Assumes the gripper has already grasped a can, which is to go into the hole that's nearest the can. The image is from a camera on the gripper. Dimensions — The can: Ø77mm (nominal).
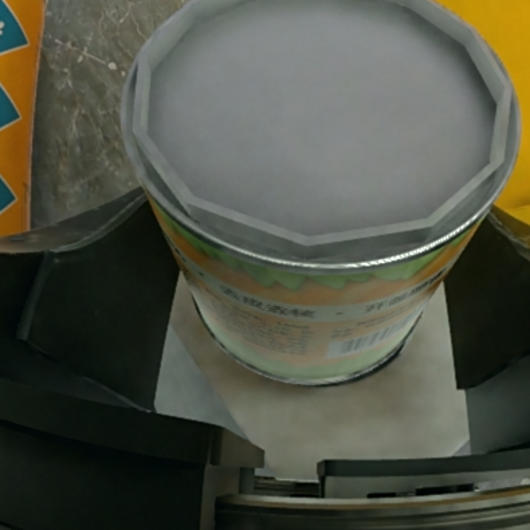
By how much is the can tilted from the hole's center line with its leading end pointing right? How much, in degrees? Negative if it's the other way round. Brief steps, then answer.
Leading end at [309, 266]
50 mm back along its center line: [316, 178]
If it were straight, that would be at [316, 177]
The difference has a component of 0.1 px right
At about 4.27 px/mm, that's 0.1 / 4.27 = 0.0 mm
Its tail end leans asin(0.0 / 50) = 0° that way
So: 0
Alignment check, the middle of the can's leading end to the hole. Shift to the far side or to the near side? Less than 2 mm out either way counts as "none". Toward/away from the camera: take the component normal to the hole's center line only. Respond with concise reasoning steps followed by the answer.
Leading end at [309, 266], hole at [321, 284]
Gap along the axis ≈ 26.2 mm
Pushed straight in, it lands at [307, 295]
Its miss has a component of 12.4 px to the near side
Scale that way ≈ 2.48 px/mm
Offset = 12.4 / 2.48 = 5.0 mm
So: Far side
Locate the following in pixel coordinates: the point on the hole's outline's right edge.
[424, 292]
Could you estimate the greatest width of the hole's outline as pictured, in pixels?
208
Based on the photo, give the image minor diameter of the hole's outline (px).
190
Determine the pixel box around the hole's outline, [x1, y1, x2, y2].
[216, 196, 424, 386]
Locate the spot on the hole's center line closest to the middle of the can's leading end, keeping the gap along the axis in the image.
[325, 253]
